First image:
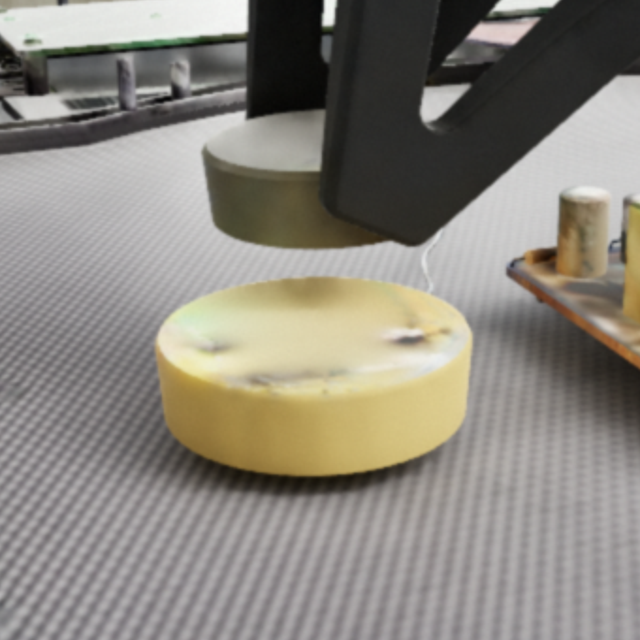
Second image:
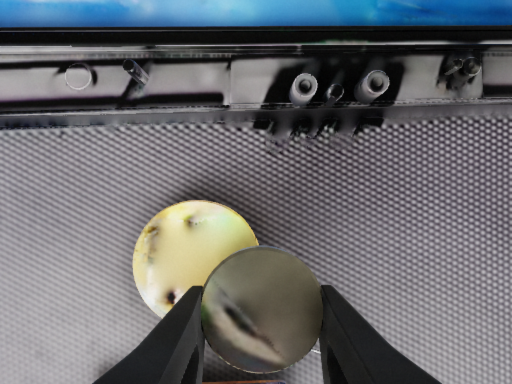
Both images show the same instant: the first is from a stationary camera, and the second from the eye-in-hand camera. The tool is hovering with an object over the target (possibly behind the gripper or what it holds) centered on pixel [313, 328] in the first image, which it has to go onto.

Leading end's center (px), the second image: [261, 300]
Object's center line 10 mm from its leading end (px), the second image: [261, 311]
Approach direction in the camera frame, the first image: [0.02, 0.93, 0.36]

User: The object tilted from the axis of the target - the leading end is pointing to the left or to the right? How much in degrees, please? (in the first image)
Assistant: 1° right

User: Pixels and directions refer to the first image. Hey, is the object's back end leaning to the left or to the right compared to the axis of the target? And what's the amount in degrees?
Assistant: 1° left
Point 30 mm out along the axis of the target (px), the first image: [307, 89]
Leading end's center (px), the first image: [326, 211]
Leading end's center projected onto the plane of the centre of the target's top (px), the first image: [327, 271]

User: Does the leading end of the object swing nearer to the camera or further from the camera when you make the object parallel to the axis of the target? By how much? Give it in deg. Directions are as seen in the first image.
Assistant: 1° nearer
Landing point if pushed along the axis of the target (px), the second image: [260, 292]
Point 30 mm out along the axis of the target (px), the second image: [178, 292]
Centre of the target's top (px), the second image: [196, 265]

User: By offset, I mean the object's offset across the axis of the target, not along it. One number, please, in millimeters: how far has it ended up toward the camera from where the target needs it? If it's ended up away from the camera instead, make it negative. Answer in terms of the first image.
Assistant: -21 mm

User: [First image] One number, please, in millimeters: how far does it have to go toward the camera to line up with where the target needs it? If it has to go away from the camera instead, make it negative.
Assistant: +21 mm
